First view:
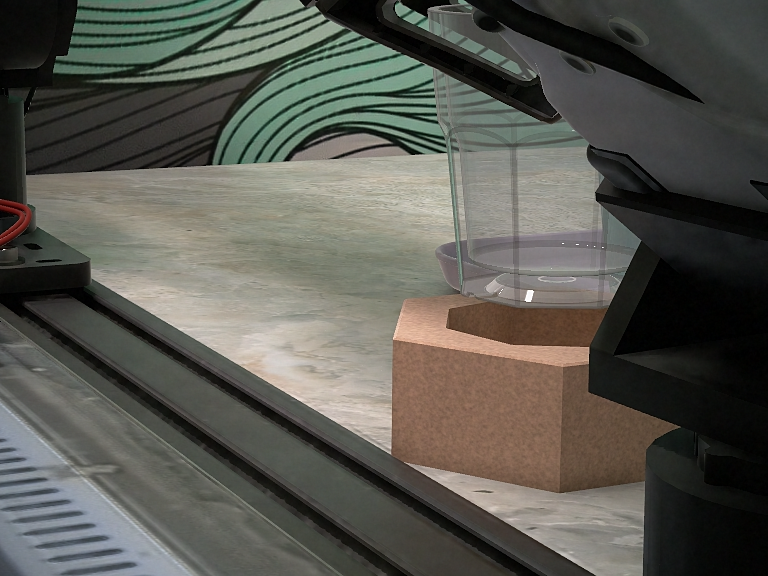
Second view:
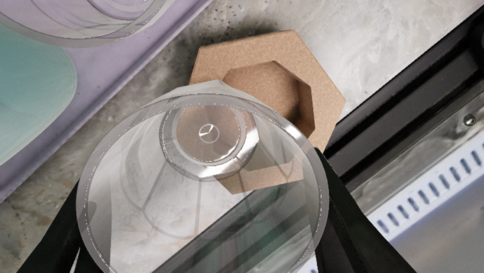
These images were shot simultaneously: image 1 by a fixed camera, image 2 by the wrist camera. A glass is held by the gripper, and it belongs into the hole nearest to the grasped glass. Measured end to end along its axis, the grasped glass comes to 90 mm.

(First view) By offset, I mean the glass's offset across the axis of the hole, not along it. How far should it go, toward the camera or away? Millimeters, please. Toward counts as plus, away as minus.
+34 mm
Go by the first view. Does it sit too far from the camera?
Yes.
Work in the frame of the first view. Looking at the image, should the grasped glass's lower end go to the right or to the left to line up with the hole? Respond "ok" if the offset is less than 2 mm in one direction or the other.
ok
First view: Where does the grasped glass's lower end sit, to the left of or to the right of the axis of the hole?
left
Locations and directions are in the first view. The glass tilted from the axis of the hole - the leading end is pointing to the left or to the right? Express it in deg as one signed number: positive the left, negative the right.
-1
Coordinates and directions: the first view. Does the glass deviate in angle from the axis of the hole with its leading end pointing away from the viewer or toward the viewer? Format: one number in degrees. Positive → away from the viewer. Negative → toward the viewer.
0
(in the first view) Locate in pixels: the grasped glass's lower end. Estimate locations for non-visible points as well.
(556, 290)
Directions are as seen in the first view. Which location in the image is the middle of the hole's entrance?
(559, 321)
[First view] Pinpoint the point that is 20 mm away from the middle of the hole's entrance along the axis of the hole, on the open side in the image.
(561, 256)
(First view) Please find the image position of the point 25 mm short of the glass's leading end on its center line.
(558, 214)
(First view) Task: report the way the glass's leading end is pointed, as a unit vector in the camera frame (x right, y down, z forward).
[0.00, 0.98, 0.20]
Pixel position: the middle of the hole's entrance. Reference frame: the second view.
(261, 119)
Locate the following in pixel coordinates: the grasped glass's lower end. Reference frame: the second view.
(209, 131)
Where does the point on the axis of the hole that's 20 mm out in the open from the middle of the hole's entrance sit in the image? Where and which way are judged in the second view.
(266, 128)
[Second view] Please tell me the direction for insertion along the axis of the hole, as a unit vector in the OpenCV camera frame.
[-0.10, -0.32, 0.94]
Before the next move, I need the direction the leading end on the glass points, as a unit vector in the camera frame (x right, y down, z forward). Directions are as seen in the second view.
[-0.11, -0.33, 0.94]
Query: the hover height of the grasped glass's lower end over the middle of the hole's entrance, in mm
3
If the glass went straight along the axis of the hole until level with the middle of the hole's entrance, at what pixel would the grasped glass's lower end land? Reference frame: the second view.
(209, 130)
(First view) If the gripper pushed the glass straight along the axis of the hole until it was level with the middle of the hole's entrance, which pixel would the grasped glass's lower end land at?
(556, 298)
